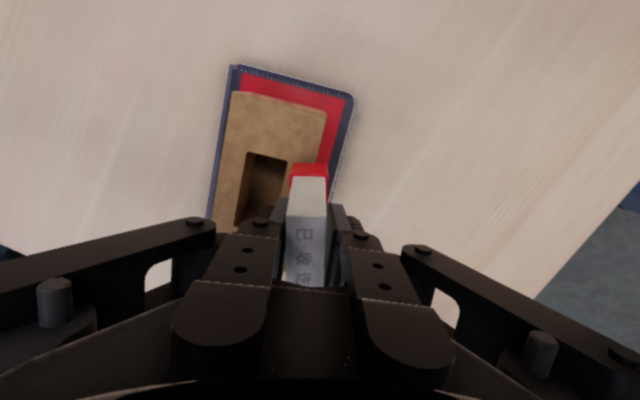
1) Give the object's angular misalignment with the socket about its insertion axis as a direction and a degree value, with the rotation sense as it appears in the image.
anticlockwise 12 deg

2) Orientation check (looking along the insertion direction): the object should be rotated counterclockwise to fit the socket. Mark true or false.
False

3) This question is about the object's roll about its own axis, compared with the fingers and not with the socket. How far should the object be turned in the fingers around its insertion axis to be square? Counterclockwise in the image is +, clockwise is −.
-6°

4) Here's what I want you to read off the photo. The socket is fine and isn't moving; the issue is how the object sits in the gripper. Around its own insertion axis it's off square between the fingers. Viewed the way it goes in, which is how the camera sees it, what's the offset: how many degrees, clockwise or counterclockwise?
6 degrees counterclockwise

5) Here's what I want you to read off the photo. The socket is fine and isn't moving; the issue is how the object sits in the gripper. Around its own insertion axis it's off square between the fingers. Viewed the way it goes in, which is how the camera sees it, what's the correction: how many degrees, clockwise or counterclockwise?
6 degrees clockwise

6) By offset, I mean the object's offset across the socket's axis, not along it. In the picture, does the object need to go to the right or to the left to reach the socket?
It needs to go to the left.

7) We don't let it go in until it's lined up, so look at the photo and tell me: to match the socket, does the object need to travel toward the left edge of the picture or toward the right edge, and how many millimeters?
Toward the left edge, 25.5 mm

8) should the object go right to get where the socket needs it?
no
